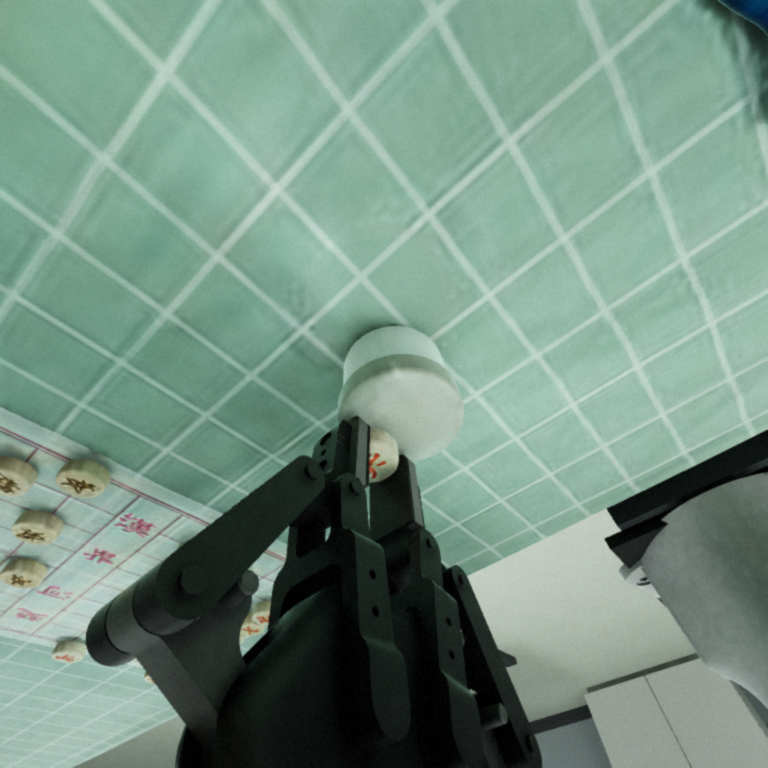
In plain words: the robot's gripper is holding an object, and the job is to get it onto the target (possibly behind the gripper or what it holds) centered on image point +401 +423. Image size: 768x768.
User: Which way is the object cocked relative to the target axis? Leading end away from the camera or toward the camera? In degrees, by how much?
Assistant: 4° away
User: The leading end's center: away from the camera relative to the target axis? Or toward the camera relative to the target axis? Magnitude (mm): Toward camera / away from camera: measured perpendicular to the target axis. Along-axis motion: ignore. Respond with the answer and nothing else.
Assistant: 11 mm away
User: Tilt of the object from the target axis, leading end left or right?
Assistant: Right
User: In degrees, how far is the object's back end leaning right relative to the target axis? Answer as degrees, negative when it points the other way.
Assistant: -3
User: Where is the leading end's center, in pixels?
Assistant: (370, 447)
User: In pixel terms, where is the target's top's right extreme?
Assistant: (464, 416)
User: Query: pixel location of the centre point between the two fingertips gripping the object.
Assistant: (369, 460)
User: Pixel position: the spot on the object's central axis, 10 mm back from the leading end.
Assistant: (369, 463)
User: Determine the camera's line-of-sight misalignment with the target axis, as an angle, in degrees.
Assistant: 42
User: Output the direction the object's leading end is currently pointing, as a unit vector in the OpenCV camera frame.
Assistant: [-0.01, -0.54, 0.84]
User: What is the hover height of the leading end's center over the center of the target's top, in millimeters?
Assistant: 2
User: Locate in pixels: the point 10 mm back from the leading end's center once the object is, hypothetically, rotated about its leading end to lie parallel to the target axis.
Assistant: (371, 464)
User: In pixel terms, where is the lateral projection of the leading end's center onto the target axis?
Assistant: (402, 425)
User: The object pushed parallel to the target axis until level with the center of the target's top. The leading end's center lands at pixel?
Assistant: (369, 445)
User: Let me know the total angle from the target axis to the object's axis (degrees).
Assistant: 5
